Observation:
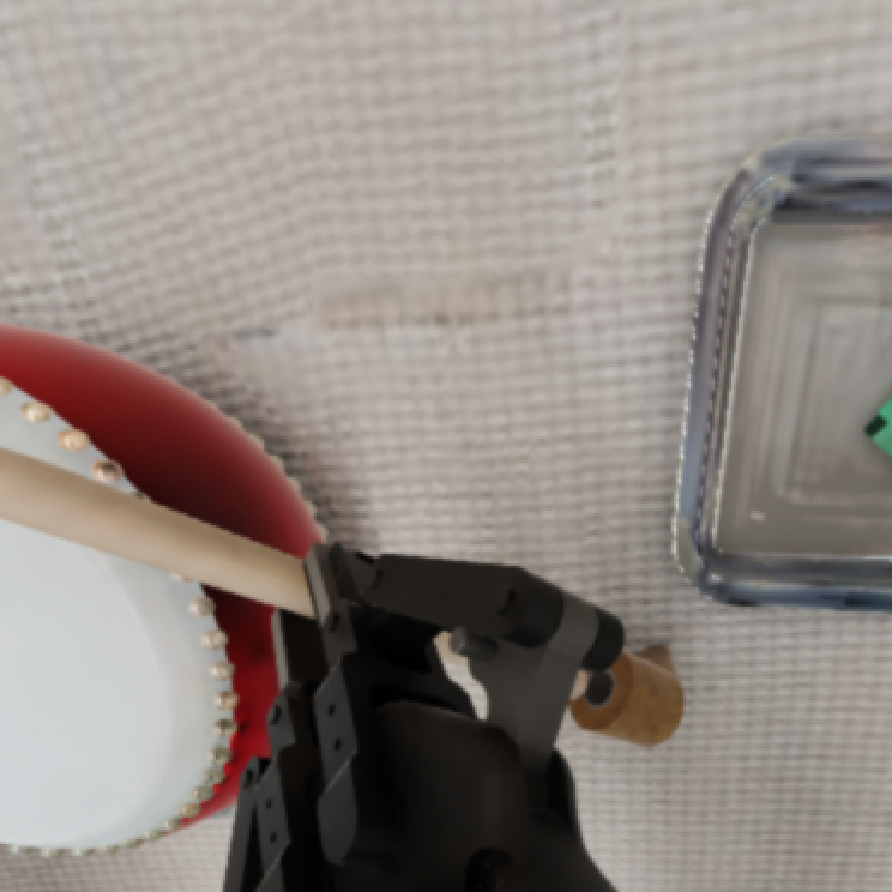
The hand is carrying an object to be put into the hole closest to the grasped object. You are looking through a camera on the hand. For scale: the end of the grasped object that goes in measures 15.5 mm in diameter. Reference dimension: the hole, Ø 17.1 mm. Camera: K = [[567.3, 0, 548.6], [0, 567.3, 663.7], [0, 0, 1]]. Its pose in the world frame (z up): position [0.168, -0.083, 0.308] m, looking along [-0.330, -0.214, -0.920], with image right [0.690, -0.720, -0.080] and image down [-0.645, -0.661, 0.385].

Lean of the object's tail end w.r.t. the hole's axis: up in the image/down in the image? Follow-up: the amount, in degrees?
down, 0.4°

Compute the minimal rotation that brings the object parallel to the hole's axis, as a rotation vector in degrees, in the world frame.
[-2, -1, 1]

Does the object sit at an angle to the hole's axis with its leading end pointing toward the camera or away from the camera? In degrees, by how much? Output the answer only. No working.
away, 2.3°

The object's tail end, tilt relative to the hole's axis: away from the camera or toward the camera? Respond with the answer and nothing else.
toward

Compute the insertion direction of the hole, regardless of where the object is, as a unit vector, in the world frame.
[0.11, -0.83, -0.55]

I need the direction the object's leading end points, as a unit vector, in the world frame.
[0.09, -0.81, -0.58]
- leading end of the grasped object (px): (577,683)
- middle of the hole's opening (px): (599,687)
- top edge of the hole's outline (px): (605,670)
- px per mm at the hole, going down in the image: 2.1
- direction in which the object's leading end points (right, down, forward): [0.69, 0.25, 0.68]
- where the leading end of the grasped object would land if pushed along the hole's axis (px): (600,692)
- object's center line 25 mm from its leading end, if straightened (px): (536,669)
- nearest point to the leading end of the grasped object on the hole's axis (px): (575,679)
